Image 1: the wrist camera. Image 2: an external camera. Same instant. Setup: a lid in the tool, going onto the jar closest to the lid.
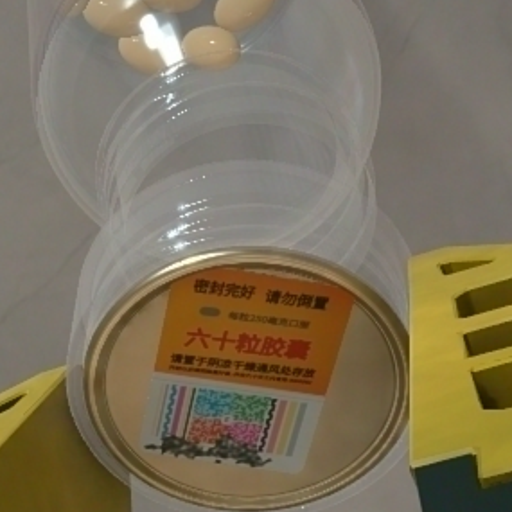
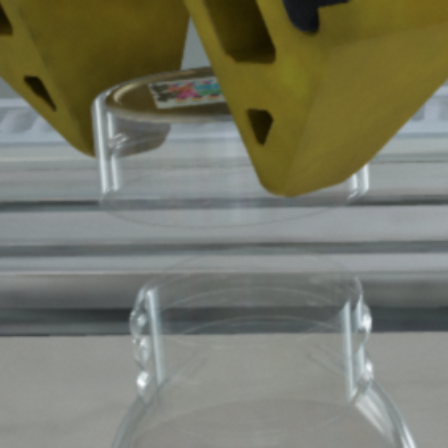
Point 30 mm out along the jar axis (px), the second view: (232, 101)

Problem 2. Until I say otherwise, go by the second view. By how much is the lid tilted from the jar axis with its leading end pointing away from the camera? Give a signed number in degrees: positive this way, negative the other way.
-8.8

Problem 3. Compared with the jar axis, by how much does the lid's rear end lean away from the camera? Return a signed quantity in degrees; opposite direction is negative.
8.8
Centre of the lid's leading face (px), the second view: (234, 191)
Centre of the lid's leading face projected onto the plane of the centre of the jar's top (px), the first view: (229, 232)

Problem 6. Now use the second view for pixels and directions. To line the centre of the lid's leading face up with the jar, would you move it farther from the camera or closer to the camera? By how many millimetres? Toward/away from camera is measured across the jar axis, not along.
1.9 mm closer

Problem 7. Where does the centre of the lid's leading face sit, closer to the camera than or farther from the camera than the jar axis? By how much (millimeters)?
1.9 mm farther
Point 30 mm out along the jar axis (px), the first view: (289, 390)
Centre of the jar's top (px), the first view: (245, 230)
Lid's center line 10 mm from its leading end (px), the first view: (250, 362)
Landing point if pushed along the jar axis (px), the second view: (242, 289)
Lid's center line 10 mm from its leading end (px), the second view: (229, 123)
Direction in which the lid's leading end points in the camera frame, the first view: [-0.02, -0.57, 0.82]

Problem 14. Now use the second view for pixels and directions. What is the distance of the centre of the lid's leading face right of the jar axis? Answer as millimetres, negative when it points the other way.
-0.7
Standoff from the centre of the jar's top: 15.5 mm
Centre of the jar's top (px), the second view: (247, 294)
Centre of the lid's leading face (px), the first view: (249, 309)

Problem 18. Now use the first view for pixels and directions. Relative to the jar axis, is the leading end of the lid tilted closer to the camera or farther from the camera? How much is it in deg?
4.8 degrees farther

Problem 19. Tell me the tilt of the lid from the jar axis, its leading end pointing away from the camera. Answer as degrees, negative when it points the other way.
4.8
